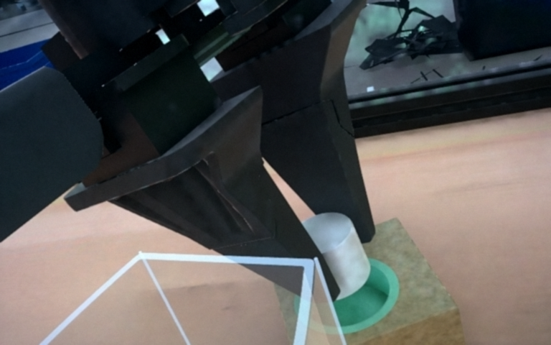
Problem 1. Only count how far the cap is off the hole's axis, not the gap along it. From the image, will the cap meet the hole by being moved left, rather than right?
No

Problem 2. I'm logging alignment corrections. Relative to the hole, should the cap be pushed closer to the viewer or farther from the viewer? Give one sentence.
It should be pushed closer to the viewer.

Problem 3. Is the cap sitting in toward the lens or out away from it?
out

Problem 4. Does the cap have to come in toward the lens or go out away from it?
in

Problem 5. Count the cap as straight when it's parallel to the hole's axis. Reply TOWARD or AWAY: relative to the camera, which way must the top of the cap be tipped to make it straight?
TOWARD

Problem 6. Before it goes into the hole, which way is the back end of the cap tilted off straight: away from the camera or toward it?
The back end is tilted 3° away from the camera.

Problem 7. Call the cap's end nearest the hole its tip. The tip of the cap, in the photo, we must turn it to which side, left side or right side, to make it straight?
left
